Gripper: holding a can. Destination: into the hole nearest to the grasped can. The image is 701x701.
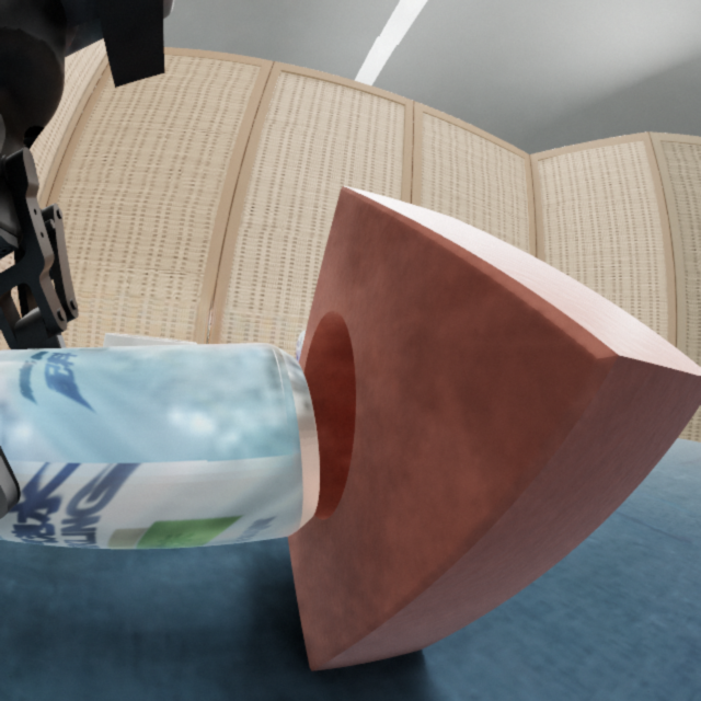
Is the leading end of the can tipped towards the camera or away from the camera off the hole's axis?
away
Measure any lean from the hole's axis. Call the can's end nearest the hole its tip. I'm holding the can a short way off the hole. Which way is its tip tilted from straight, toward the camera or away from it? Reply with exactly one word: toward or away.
away
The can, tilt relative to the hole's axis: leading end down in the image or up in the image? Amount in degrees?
8° up
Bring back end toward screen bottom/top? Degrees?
Toward screen top, 8°
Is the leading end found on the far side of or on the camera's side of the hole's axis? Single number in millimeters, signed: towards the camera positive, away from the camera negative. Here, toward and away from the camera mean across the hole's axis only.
-5
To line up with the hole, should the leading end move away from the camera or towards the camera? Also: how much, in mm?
5 mm towards
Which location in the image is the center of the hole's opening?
[319, 414]
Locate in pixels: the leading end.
[294, 438]
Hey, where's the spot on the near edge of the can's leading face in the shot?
[319, 442]
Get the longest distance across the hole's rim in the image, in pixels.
210
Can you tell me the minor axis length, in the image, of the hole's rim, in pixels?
56
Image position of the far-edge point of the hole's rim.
[299, 416]
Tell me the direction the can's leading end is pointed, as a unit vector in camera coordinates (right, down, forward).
[0.92, -0.02, 0.39]
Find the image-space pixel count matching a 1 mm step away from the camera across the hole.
0.9
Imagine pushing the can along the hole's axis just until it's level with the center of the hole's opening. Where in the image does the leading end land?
[313, 438]
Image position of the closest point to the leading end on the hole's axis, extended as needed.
[299, 413]
